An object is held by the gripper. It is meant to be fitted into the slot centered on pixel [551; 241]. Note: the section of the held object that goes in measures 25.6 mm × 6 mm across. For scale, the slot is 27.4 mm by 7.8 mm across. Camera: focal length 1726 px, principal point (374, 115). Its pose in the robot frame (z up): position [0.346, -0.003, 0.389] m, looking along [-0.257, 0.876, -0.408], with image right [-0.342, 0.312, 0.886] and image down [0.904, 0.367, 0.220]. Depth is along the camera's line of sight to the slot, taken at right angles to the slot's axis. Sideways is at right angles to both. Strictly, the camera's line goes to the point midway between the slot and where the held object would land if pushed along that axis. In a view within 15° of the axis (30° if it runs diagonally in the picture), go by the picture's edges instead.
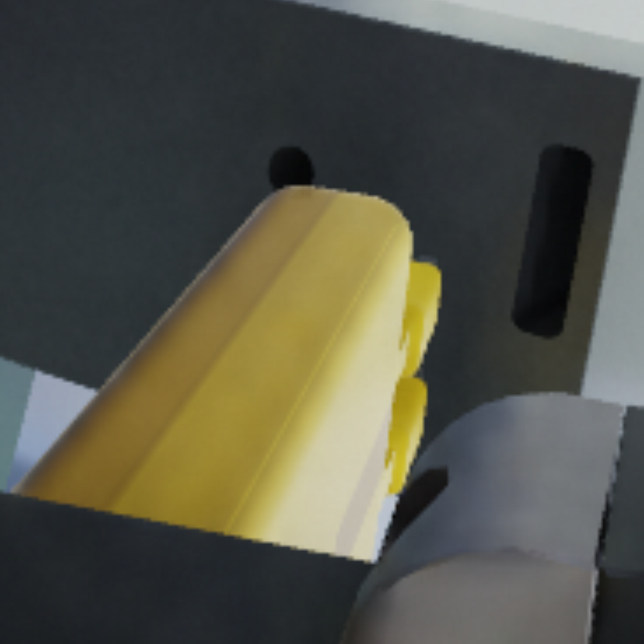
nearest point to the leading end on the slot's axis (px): (522, 255)

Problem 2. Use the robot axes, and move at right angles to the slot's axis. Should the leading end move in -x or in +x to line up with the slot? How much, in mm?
-x, 13.0 mm
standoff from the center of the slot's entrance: 11.5 mm

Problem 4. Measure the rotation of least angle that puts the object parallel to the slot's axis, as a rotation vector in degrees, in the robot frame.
[15, 8, -4]

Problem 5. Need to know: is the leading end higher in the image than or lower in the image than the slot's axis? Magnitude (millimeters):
lower, 3.4 mm

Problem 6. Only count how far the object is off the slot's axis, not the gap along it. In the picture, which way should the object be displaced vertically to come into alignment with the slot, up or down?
Up

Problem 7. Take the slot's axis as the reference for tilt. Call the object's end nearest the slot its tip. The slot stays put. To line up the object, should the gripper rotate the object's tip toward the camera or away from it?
Rotate the tip 11° toward the camera.

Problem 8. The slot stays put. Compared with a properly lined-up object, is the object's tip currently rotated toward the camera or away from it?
The tip is rotated 11° away from the camera.
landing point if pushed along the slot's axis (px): (452, 317)

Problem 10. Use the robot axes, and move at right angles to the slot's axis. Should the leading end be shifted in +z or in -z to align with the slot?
+z

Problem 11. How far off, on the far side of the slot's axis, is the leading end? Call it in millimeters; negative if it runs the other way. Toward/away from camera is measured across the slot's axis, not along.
19.1

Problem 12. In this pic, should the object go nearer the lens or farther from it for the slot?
Nearer

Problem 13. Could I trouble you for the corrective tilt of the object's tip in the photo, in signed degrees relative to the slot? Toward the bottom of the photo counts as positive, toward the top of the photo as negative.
+13°

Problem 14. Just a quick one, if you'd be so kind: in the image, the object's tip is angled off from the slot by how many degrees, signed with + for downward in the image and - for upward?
-13°

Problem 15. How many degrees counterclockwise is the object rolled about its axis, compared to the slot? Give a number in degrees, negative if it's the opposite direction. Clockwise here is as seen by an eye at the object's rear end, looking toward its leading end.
2

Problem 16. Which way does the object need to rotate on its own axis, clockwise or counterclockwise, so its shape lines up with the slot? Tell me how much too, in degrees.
clockwise, 2°
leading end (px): (419, 334)
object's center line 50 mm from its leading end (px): (354, 487)
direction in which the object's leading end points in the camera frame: [0.17, -0.21, 0.96]

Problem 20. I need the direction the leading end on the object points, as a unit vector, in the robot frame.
[-0.50, 0.82, -0.29]

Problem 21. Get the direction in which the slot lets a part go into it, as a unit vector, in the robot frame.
[-0.46, 0.89, 0.00]
